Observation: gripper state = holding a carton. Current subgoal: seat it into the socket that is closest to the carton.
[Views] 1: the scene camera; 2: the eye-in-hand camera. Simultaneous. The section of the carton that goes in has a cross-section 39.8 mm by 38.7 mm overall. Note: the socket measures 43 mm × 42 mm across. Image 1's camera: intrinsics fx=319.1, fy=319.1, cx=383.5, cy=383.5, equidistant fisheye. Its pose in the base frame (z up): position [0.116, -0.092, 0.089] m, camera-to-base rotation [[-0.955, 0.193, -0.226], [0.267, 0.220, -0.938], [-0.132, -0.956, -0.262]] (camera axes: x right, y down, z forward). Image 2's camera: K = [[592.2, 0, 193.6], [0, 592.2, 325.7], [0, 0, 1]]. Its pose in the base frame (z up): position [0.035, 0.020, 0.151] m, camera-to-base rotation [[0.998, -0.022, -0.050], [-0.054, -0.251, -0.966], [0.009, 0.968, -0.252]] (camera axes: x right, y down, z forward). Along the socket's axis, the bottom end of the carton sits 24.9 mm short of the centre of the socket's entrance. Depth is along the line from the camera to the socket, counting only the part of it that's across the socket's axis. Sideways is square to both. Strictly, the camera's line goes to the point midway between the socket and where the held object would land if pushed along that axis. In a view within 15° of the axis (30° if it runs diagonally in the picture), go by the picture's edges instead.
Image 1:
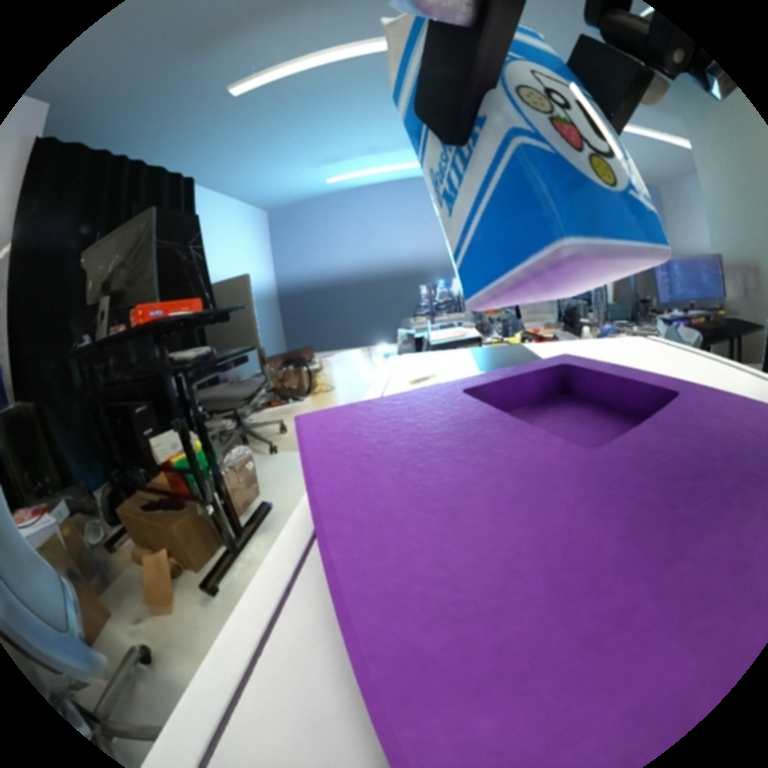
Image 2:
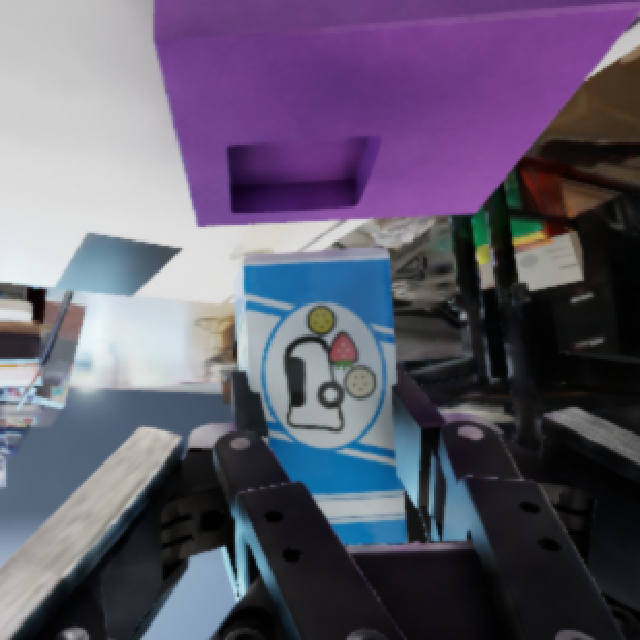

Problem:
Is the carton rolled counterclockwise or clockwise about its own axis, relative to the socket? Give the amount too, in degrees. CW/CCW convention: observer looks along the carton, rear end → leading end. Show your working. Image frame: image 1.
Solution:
Across its leading end, its midline runs from [525, 304] to [636, 257]
Matched to the socket, that would run from [520, 305] to [640, 258]
So it's rolled about 5° clockwise
=> clockwise, 5°
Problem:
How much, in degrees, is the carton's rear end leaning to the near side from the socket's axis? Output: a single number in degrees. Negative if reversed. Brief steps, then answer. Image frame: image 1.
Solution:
If it were straight, the carton would be seen about 90° from end-on
It's seen about 98° from end-on
Its rear end leans 98 - 90 = 8° to the far side, so its leading end points to the near side
=> -8
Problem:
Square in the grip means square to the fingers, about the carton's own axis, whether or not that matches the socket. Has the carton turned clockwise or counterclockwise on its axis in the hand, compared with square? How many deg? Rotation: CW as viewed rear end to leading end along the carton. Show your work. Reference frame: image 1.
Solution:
Across its leading end, its midline runs from [525, 304] to [636, 257]
Square in the fingers, that would run from [524, 304] to [637, 258]
So it's rolled about 1° clockwise
=> clockwise, 1°
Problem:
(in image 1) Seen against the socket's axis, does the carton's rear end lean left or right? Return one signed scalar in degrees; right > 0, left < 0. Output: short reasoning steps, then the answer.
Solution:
Leading end at [571, 284]
50 mm back along its center line: [497, 115]
If it were straight, that would be at [531, 90]
The difference has a component of 41.6 px left
At about 3.75 px/mm, that's 41.6 / 3.75 = 11.1 mm
Its rear end leans asin(11.1 / 50) = 13° that way, so its leading end points right
=> -13
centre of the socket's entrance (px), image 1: [573, 391]
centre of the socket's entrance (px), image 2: [298, 179]
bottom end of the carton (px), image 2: [302, 258]
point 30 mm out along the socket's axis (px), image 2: [304, 274]
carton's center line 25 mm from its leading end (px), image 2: [308, 344]
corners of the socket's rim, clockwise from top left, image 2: [224, 144], [385, 134], [358, 207], [231, 214]
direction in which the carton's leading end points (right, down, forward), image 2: [-0.06, -1.00, -0.01]
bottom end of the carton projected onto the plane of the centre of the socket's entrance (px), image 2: [298, 179]
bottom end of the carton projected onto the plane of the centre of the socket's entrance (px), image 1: [573, 391]
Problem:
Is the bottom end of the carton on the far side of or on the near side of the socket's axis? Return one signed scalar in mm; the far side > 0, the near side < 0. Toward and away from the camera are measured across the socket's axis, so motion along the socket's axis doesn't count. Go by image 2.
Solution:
0.3
